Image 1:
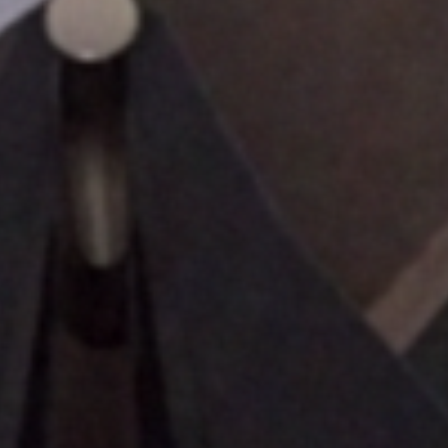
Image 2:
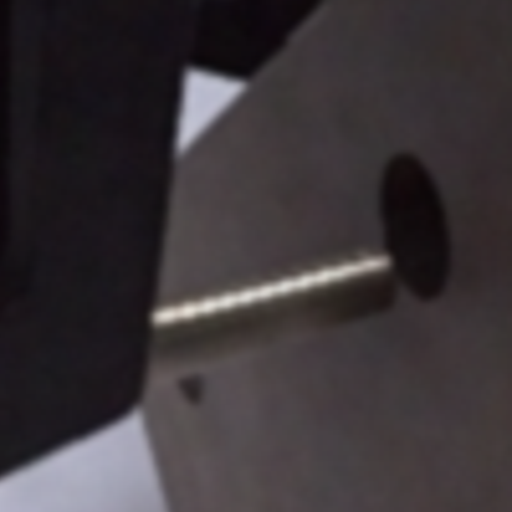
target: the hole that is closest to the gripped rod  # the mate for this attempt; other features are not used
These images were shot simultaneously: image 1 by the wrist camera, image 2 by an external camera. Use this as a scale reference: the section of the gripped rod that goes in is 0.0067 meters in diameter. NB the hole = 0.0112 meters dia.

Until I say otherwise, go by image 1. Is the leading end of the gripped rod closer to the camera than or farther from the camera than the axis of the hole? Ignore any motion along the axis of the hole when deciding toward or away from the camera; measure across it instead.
Farther

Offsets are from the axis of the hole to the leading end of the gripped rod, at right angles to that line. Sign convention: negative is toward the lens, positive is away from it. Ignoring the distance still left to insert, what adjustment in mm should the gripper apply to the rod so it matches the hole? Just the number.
-3.3

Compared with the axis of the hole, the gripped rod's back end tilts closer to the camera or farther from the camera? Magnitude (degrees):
0°
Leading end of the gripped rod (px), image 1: (102, 240)
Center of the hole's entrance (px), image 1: (104, 286)
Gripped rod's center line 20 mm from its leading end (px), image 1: (98, 140)
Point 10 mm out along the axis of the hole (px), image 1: (100, 241)
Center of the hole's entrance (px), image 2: (414, 227)
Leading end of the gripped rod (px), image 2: (384, 276)
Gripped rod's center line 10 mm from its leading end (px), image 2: (260, 312)
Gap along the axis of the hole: 2.3 mm
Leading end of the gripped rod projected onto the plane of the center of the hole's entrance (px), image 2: (412, 267)
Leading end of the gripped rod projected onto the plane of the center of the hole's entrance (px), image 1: (103, 250)
